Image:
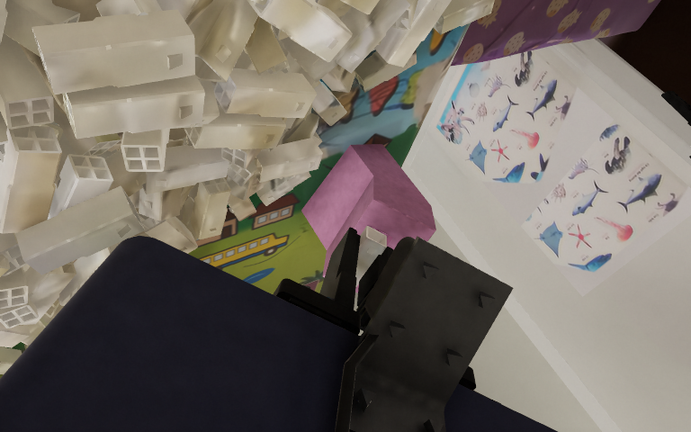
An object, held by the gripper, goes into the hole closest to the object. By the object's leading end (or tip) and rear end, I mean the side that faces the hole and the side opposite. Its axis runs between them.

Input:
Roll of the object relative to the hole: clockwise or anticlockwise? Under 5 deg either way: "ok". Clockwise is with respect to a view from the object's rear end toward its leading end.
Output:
ok
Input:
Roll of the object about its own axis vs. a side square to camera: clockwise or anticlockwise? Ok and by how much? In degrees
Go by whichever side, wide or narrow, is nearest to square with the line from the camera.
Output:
clockwise, 27 deg
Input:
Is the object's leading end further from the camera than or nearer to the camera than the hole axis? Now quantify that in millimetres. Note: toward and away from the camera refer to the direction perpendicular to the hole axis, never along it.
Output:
nearer, 14.3 mm
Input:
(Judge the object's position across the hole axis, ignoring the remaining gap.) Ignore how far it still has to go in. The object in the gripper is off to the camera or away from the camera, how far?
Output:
To the camera, 14.3 mm.
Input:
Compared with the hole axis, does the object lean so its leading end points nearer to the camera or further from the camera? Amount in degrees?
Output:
further, 1 deg
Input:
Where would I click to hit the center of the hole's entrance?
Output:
[364, 254]
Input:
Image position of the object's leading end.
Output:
[361, 252]
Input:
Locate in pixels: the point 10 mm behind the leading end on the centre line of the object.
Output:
[360, 265]
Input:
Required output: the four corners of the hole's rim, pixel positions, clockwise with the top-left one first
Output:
[367, 224], [393, 237], [361, 281], [337, 270]
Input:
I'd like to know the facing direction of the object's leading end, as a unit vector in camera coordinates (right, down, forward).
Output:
[0.07, -0.47, 0.88]
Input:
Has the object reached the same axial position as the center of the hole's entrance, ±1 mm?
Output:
no
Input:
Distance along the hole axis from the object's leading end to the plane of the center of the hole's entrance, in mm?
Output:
20.7 mm
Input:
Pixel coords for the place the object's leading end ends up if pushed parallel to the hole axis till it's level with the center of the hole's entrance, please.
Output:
[362, 228]
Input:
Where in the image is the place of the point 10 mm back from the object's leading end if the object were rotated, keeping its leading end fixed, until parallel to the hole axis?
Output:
[360, 266]
